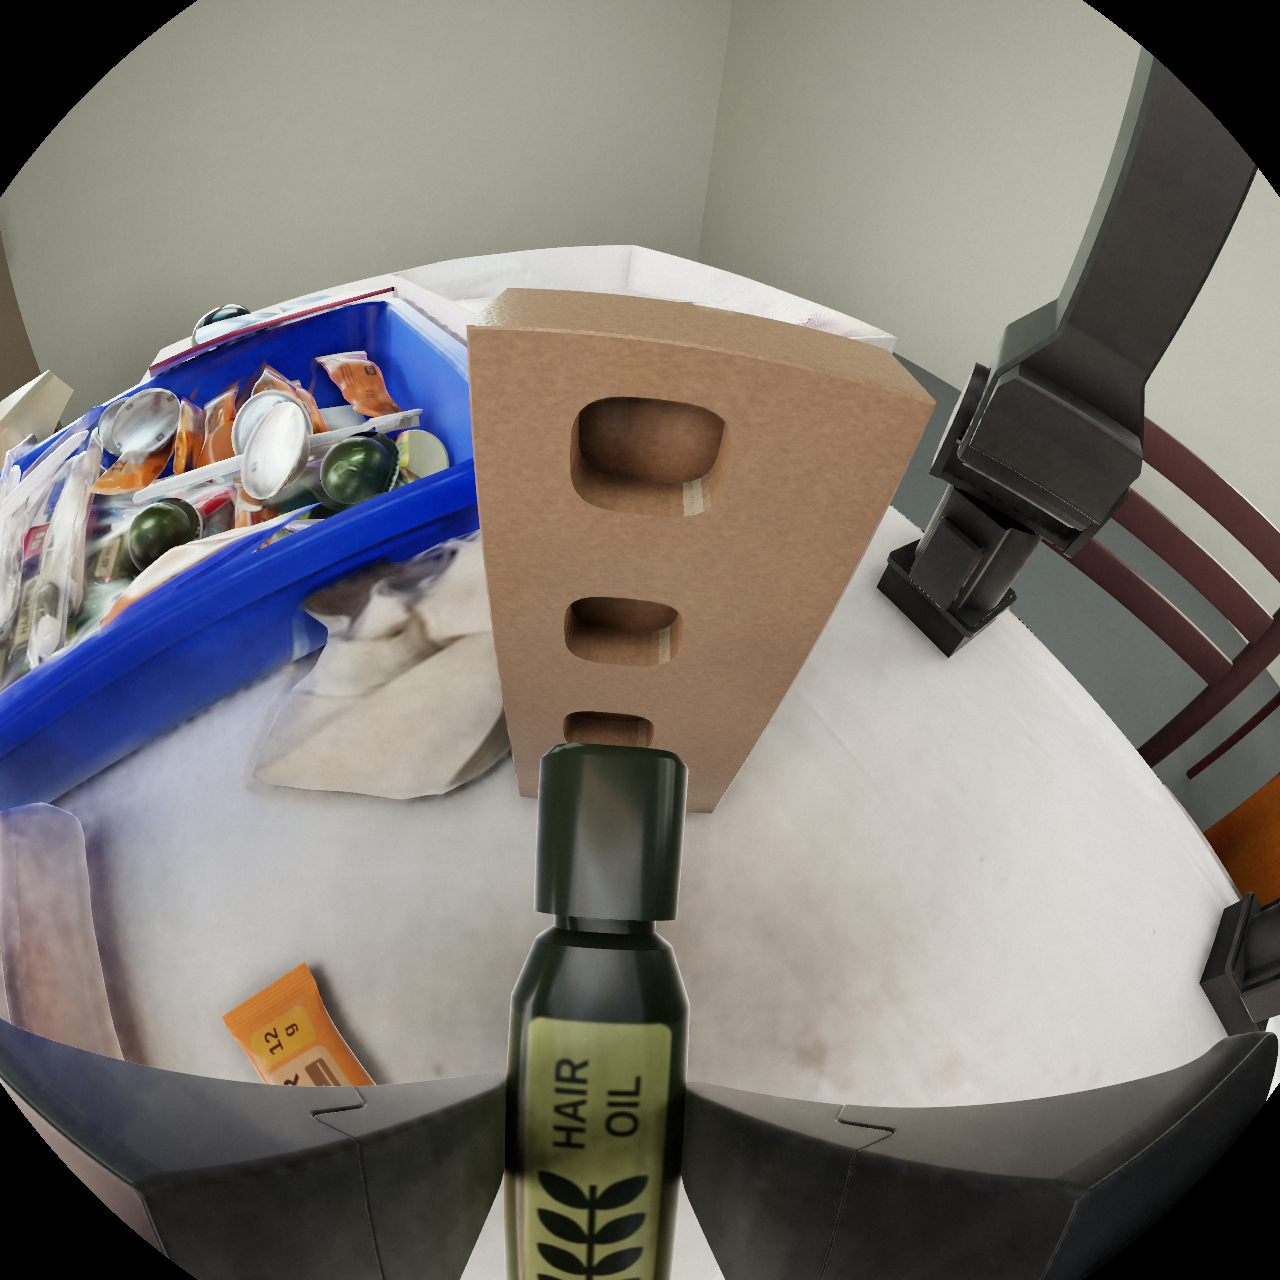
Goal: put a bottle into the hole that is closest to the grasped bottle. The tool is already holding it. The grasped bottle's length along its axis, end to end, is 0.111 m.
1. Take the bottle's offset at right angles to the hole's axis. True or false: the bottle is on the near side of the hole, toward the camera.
True
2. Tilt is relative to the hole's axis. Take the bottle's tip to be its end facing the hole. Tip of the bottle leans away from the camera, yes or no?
No
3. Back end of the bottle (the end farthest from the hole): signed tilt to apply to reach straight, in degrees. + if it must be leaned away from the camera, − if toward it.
-14.3°
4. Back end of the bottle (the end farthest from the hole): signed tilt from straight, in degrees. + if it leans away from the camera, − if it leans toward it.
14.3°
